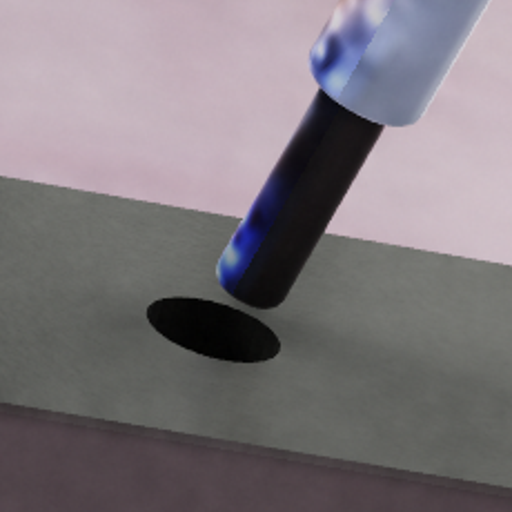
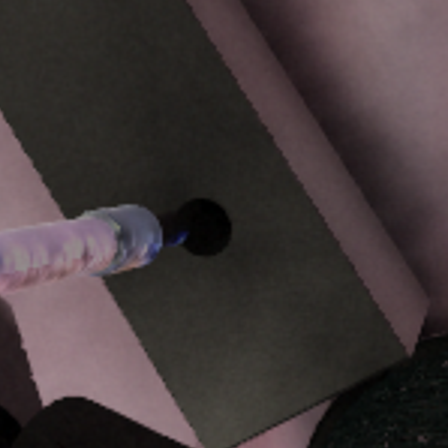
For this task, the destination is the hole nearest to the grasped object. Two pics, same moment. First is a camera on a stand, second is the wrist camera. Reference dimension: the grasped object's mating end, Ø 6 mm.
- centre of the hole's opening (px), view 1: (213, 329)
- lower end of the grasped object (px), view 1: (244, 292)
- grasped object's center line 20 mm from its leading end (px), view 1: (364, 86)
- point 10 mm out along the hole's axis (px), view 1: (247, 216)
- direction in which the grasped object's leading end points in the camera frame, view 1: [-0.47, 0.81, 0.36]
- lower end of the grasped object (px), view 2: (175, 227)
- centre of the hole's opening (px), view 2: (202, 227)
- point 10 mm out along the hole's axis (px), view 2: (187, 244)
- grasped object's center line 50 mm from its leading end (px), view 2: (60, 250)
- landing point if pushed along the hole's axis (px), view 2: (178, 224)
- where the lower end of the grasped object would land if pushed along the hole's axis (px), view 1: (237, 313)
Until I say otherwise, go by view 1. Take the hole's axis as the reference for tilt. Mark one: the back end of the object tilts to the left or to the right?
right
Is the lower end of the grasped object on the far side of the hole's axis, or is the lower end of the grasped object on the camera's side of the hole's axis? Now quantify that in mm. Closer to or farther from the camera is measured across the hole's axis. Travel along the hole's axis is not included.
far side, 4 mm
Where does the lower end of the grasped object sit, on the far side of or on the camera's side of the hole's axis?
far side
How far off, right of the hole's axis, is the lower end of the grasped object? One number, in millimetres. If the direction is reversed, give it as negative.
1
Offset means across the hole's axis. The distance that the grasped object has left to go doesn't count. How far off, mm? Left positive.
-1 mm
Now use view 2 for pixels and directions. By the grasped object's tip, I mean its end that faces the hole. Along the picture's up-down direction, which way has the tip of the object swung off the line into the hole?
Downward
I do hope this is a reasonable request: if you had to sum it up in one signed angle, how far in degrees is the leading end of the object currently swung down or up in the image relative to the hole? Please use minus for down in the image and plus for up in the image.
-12°
